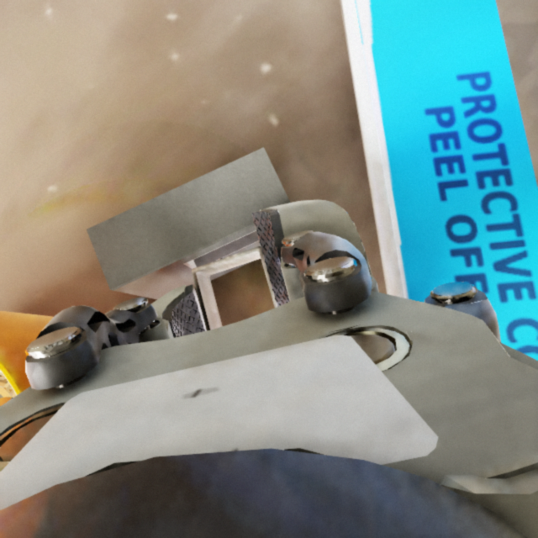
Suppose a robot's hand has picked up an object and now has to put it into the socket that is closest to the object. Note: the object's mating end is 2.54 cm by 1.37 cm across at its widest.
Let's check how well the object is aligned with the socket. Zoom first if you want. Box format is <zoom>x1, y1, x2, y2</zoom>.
<zoom>150, 200, 290, 340</zoom>
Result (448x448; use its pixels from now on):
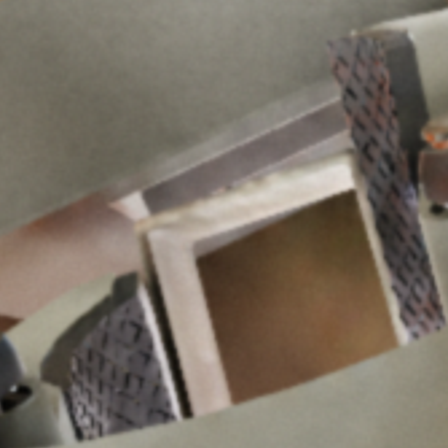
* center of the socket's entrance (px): (247,160)
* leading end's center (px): (261,192)
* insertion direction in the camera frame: [-0.41, -0.90, 0.15]
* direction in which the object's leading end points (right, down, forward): [-0.28, -0.94, 0.17]
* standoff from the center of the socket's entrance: 4 mm
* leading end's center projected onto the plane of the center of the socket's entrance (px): (246,160)
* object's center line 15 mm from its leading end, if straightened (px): (317,319)

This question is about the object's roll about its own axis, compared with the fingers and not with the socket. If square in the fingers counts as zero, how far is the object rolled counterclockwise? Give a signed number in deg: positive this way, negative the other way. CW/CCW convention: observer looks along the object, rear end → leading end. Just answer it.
9.8

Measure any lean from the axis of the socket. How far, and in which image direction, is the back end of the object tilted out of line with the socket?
8.0° to the left

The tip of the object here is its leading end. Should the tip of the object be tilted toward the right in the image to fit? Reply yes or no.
no

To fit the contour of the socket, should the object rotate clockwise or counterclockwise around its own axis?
clockwise

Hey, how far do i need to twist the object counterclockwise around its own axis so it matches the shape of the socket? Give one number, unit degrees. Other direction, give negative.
-7.7
